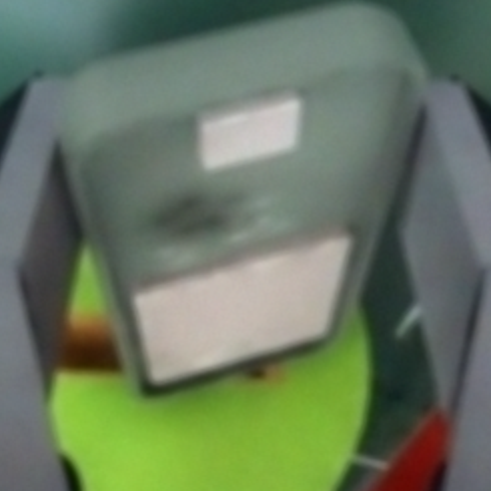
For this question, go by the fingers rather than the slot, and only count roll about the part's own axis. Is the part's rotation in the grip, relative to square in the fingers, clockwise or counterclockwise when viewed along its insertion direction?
Counterclockwise

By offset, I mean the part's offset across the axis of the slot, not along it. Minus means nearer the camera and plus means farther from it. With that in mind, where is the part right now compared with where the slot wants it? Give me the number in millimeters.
-4 mm

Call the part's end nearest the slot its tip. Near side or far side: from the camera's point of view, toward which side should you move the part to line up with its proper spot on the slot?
Far side

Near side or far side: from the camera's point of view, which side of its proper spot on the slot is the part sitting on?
Near side

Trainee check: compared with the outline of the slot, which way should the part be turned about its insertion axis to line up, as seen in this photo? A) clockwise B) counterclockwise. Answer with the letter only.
A

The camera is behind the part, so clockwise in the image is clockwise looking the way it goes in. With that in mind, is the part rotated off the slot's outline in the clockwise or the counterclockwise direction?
It's rotated off in the counterclockwise direction.

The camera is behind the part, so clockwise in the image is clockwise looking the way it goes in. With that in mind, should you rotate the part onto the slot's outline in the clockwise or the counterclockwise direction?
Rotate it in the clockwise direction.

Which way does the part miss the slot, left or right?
right

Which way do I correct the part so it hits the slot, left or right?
left

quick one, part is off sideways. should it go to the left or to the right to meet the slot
to the left
